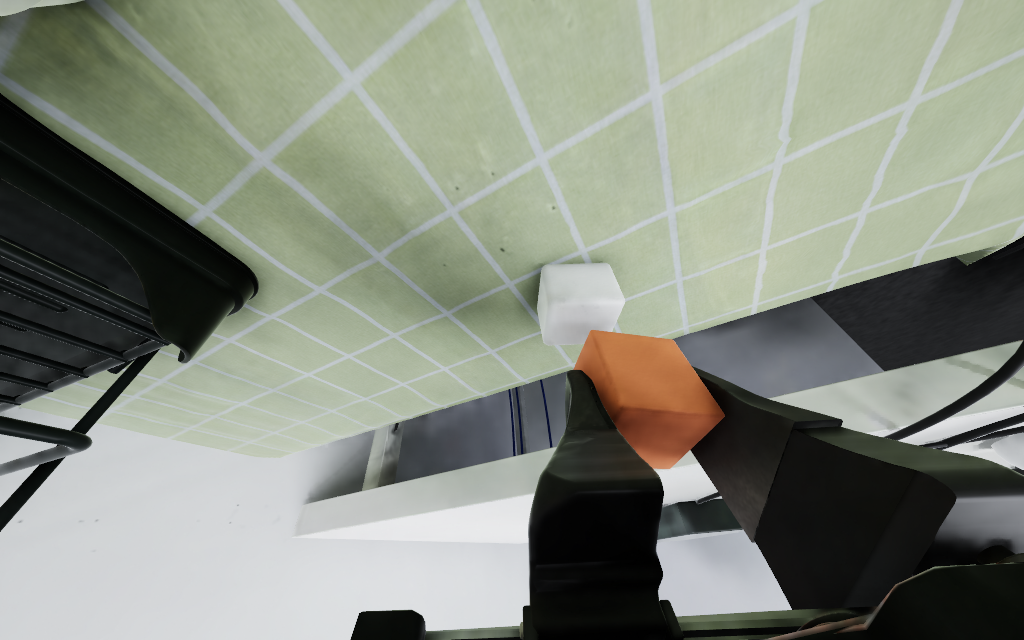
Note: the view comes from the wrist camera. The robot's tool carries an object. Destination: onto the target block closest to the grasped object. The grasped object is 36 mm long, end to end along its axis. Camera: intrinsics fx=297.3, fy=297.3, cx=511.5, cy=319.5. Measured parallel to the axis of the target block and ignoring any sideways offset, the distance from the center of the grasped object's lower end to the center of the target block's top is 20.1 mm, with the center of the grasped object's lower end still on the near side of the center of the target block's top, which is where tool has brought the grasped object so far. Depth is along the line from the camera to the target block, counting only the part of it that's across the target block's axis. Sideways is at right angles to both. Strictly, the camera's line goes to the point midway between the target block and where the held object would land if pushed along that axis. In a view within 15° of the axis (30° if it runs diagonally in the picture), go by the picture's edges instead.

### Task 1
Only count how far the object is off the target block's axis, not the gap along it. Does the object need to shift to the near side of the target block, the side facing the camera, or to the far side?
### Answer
near

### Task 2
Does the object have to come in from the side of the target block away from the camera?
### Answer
Yes

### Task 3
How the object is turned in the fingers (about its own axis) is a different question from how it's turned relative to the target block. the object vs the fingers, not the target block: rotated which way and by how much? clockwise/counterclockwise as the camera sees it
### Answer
clockwise, 12°

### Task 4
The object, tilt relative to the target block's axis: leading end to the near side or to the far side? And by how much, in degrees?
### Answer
12° to the far side

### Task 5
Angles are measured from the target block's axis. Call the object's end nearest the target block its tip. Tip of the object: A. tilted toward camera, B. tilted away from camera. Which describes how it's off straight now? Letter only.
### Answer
B

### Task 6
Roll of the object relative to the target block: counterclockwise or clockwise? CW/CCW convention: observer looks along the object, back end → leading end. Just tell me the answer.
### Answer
clockwise

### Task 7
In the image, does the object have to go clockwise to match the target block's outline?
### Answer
No.

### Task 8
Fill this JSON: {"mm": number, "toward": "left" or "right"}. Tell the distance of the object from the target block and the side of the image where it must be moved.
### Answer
{"mm": 8.8, "toward": "left"}

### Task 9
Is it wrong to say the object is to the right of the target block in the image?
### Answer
No

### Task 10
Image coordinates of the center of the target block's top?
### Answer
[582, 326]

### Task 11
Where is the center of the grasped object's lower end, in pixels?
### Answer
[615, 364]

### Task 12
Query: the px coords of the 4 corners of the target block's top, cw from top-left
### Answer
[551, 305], [627, 302], [607, 344], [544, 347]

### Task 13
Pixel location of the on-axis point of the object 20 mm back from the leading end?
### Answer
[631, 403]

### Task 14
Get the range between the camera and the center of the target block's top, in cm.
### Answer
14.2 cm

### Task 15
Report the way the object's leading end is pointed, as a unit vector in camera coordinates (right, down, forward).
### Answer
[-0.03, -0.62, 0.79]

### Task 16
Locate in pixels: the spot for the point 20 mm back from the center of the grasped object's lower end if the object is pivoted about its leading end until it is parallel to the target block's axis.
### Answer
[630, 409]

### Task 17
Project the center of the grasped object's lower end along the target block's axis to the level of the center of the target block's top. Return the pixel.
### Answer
[602, 327]

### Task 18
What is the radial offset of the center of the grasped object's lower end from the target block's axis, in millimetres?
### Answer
10.1
